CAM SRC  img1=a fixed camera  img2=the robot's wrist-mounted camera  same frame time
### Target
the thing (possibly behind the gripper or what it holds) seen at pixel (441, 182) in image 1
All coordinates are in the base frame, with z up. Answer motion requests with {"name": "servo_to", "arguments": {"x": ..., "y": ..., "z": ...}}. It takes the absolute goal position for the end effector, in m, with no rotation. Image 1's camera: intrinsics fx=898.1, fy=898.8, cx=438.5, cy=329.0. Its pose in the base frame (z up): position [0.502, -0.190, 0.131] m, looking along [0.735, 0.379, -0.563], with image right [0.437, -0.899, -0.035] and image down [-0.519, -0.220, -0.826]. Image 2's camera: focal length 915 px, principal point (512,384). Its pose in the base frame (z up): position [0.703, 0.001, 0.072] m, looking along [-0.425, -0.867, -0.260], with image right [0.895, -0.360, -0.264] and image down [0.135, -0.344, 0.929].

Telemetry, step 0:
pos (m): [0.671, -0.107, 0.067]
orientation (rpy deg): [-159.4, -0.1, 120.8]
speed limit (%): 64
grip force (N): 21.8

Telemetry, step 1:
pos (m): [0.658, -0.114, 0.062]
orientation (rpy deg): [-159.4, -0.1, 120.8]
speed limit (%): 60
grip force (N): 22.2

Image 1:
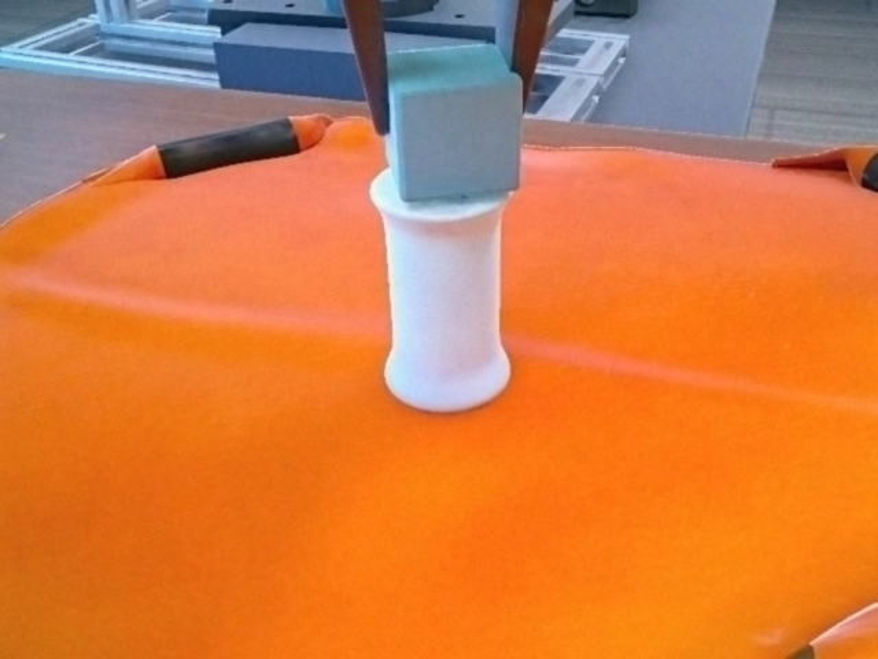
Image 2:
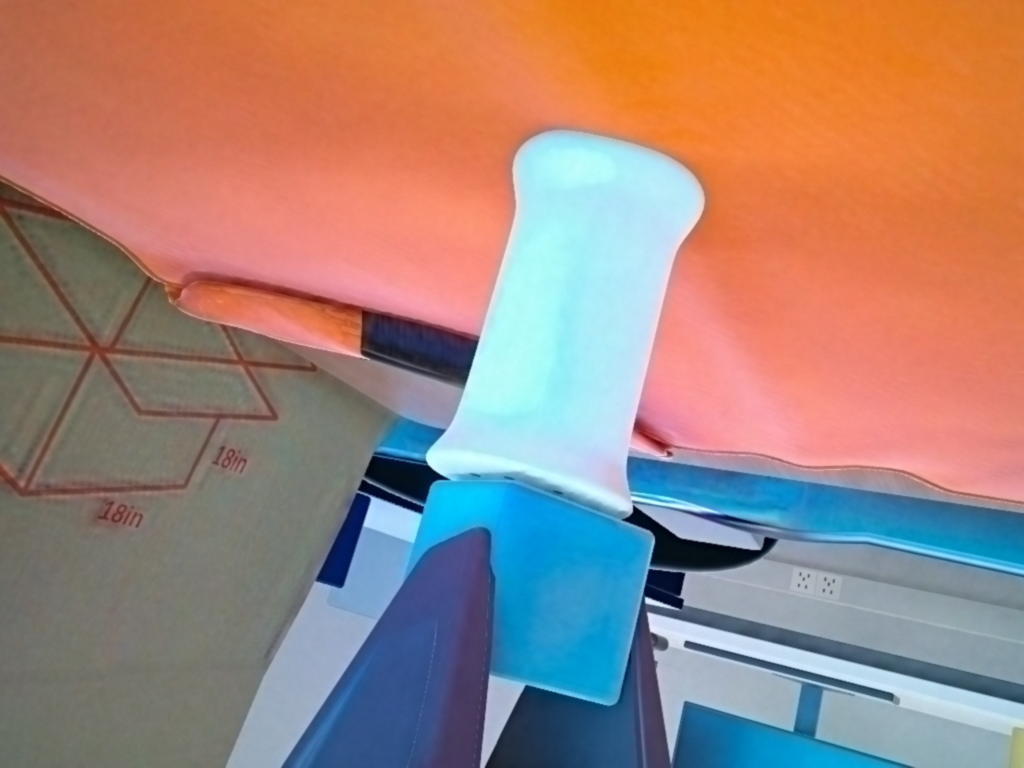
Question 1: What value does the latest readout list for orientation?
[-159.4, -0.1, 120.8]
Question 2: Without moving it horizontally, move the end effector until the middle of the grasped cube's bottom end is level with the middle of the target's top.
{"name": "servo_to", "arguments": {"x": 0.658, "y": -0.114, "z": 0.061}}
